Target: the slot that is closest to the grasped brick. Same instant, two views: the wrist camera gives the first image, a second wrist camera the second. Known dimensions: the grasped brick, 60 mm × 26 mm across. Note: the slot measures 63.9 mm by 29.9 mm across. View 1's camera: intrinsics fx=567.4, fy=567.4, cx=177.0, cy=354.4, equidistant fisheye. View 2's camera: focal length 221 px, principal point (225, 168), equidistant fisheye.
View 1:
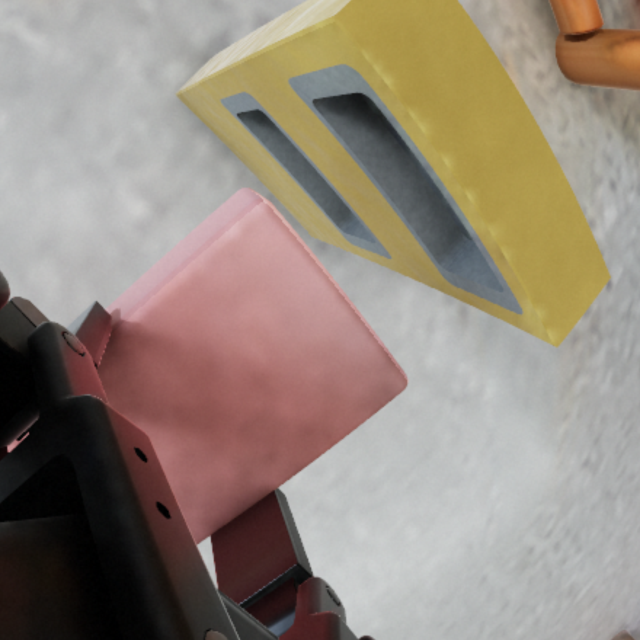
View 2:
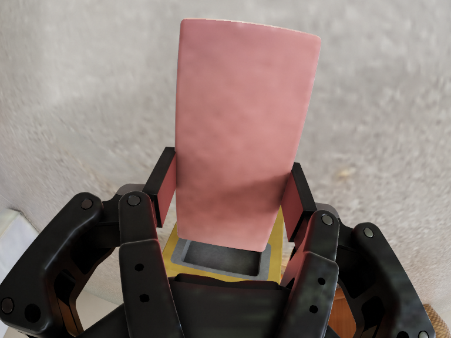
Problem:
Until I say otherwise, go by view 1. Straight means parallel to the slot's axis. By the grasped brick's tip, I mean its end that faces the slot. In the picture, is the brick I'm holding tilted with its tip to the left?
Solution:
No

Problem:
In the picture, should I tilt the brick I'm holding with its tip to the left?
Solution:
Yes

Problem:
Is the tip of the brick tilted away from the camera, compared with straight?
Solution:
No

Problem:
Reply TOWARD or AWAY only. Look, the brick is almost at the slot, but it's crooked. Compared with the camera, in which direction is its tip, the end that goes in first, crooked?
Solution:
TOWARD
